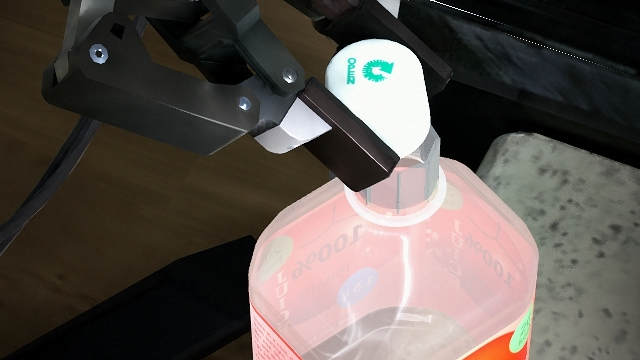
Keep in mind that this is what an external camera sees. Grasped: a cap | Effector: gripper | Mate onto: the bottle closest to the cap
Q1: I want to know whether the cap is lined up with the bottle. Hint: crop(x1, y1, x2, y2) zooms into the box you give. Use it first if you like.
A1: crop(270, 0, 510, 240)
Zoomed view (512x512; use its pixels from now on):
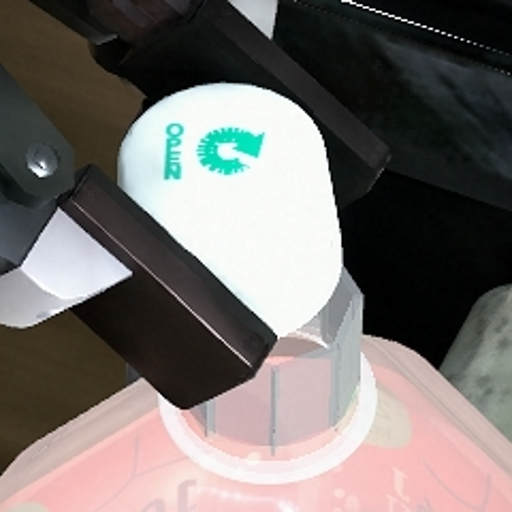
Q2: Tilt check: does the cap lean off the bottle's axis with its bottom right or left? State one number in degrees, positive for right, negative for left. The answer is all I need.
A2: 4
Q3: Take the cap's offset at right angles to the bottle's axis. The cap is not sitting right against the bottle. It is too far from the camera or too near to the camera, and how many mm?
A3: Too far from the camera, by 2.2 mm.
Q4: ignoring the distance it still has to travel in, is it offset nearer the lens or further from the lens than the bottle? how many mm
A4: further from the lens, 2.2 mm
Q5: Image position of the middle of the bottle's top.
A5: [269, 300]
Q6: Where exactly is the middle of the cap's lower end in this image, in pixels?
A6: [230, 262]
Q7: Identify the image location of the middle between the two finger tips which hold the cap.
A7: [293, 286]
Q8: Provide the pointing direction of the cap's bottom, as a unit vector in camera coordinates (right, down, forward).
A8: [0.07, 0.63, 0.78]
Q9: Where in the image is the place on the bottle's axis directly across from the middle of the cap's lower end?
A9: [270, 275]
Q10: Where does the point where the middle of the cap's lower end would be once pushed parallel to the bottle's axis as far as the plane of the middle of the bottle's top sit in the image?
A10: [229, 287]
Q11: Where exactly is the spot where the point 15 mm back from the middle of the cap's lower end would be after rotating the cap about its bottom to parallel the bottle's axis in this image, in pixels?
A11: [231, 195]
